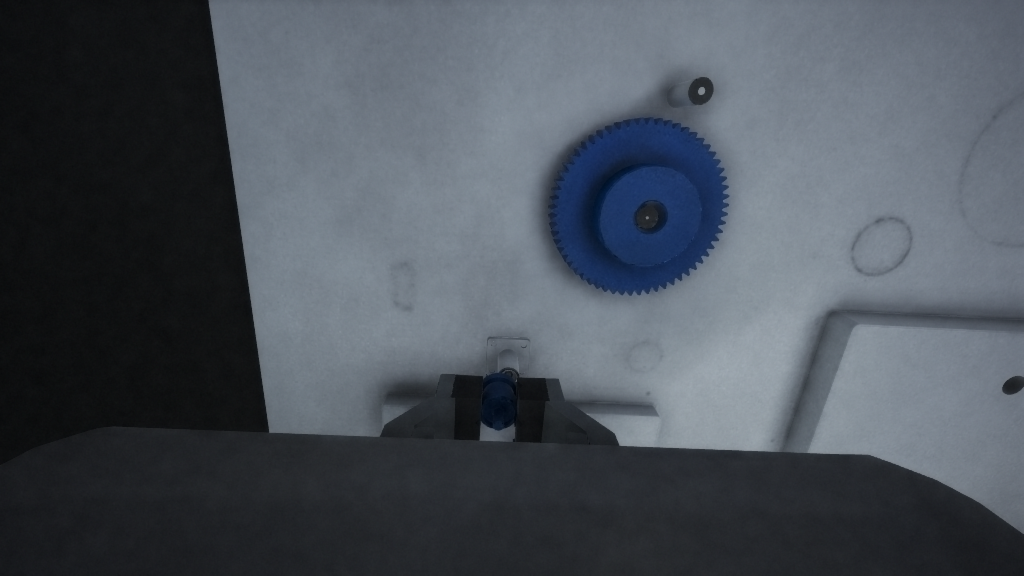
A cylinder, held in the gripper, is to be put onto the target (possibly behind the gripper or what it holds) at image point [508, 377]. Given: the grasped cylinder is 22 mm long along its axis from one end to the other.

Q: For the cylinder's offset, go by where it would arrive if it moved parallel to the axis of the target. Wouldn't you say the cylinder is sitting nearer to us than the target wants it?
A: No

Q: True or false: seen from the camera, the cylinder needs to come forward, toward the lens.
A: True

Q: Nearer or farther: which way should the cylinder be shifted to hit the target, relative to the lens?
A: Nearer

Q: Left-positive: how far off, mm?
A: 3.9 mm
